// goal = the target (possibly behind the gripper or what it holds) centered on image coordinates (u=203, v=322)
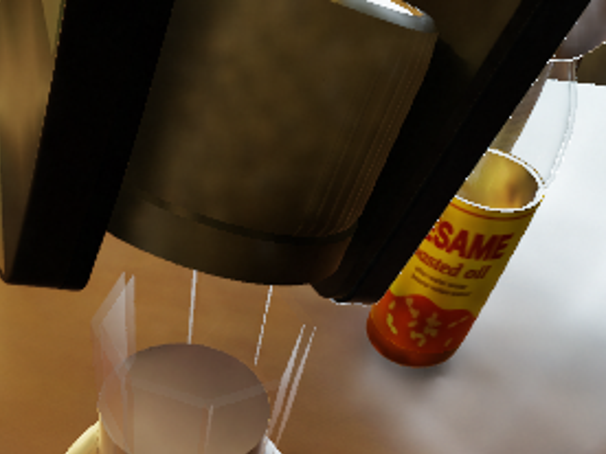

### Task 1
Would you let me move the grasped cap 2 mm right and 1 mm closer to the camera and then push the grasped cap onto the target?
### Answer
Not yet. Swing the grasped cap's upper end 13° left and 12° closer to the camera, pivoting on its leading end. Then make that move, and slide it straight on.
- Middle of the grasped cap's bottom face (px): (194, 199)
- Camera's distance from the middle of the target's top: 8.2 cm
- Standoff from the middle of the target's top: 15 mm
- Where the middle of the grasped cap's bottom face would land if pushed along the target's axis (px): (186, 315)
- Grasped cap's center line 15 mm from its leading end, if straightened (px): (207, 28)
